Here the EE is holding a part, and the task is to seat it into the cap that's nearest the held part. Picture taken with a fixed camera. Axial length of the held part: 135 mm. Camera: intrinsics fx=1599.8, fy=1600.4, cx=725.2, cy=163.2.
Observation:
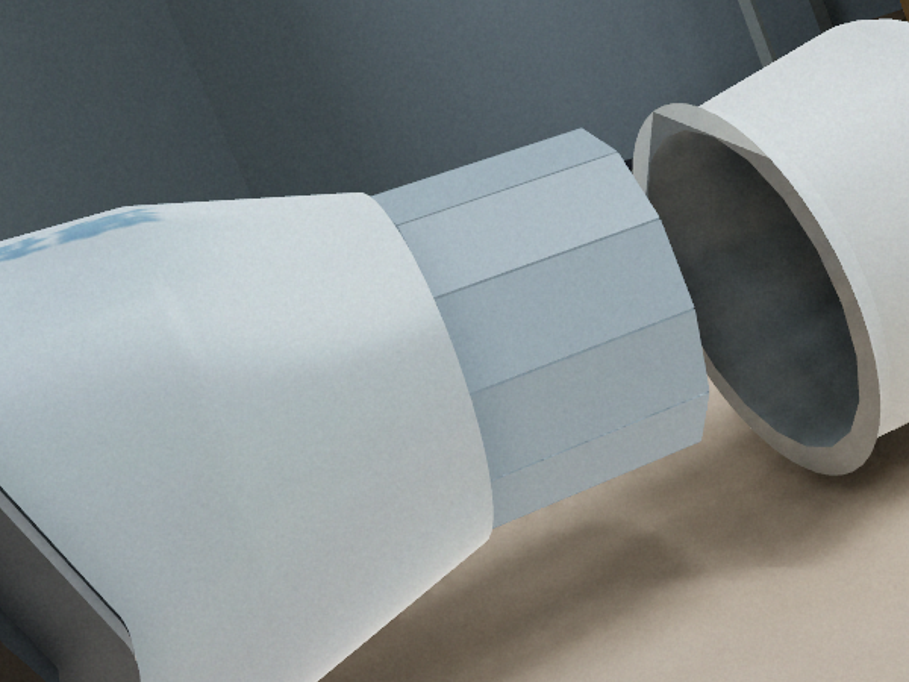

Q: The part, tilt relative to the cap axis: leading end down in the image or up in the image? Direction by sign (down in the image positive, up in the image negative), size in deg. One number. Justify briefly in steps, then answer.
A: Leading end at (630, 289)
50 mm back along its center line: (100, 480)
If it were straight, that would be at (129, 548)
The difference has a component of 75.2 px up in the image
At about 11.92 px/mm, that's 75.2 / 11.92 = 6.3 mm
Its back end leans asin(6.3 / 50) = 7° that way, so its leading end points down in the image
=> 7
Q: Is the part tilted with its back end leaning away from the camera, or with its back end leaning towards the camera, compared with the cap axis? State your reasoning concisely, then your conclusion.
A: If it were straight, the part would be seen about 69° from end-on
It's seen about 72° from end-on
Its back end leans 72 - 69 = 3° away from the camera, so its leading end points towards the camera
=> away
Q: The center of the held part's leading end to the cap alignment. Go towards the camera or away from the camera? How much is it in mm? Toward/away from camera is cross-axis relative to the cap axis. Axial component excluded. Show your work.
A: Leading end at (630, 289), cap at (746, 291)
Gap along the axis ≈ 9.5 mm
Pushed straight in, it lands at (709, 247)
Its miss has a component of 12.3 px away from the camera
Scale that way ≈ 4.23 px/mm
Offset = 12.3 / 4.23 = 2.9 mm
=> towards, 2.9 mm
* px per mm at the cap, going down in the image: 10.3
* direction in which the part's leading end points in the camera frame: [0.87, -0.29, 0.39]
